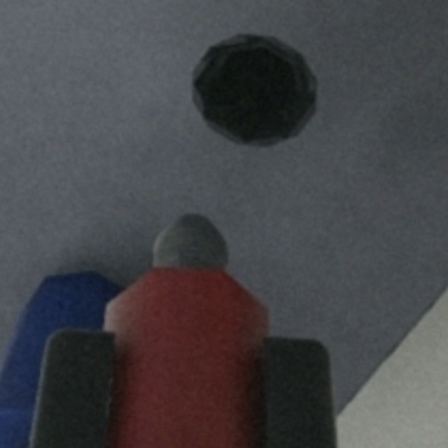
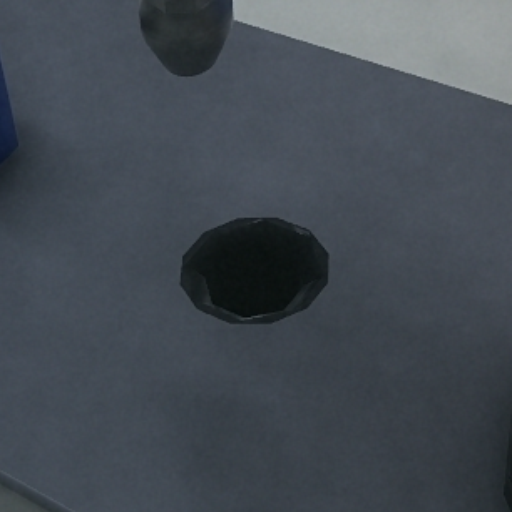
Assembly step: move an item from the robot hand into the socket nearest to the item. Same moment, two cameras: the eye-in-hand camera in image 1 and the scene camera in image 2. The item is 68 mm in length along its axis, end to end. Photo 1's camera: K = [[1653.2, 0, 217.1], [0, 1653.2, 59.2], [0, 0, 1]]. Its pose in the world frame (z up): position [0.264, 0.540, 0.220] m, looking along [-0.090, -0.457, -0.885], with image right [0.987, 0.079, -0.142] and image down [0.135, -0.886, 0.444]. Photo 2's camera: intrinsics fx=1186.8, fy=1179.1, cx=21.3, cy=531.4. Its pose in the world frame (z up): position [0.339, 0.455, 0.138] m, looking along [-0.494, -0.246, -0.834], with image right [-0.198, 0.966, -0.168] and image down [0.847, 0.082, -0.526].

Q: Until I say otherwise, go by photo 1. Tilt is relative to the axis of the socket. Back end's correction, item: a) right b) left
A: b

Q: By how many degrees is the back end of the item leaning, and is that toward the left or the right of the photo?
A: 7°, toward the right.

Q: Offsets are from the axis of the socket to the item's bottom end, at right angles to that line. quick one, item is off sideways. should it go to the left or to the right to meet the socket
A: to the right

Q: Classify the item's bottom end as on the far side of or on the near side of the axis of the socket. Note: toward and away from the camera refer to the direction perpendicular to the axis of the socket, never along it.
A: Far side

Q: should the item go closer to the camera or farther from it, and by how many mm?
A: closer to the camera, 6.3 mm
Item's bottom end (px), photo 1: x=192, y=231
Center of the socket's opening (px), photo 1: x=254, y=91
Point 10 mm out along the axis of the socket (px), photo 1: x=243, y=131
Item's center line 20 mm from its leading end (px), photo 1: x=186, y=344
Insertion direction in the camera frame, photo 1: [0.14, -0.44, 0.88]
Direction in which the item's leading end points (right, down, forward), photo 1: [0.02, -0.47, 0.88]
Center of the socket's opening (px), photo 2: x=254, y=269
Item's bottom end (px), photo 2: x=190, y=58
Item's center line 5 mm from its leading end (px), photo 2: x=186, y=13
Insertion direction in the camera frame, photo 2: [0.17, 0.53, 0.83]
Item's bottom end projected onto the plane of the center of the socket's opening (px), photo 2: x=201, y=243
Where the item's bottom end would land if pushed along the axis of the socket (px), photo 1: x=222, y=129

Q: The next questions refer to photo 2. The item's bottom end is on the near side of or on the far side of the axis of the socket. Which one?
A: Far side

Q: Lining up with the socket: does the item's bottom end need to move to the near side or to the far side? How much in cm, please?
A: 0.42 cm to the near side
